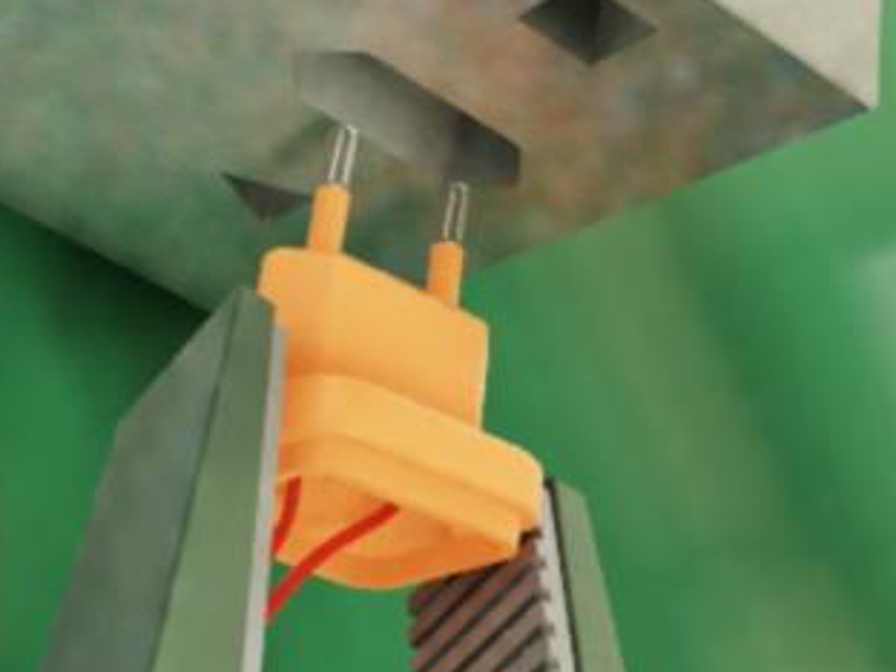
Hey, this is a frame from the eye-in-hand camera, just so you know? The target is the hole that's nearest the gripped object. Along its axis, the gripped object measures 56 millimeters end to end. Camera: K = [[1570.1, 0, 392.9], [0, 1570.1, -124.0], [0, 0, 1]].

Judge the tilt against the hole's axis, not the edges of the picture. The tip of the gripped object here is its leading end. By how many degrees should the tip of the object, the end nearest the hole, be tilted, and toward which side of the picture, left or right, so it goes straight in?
5.3° to the right
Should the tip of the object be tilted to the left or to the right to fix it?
The tip should be tilted to the right.
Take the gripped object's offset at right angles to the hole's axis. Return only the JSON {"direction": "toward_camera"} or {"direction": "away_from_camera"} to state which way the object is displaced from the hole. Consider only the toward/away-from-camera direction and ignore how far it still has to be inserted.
{"direction": "away_from_camera"}
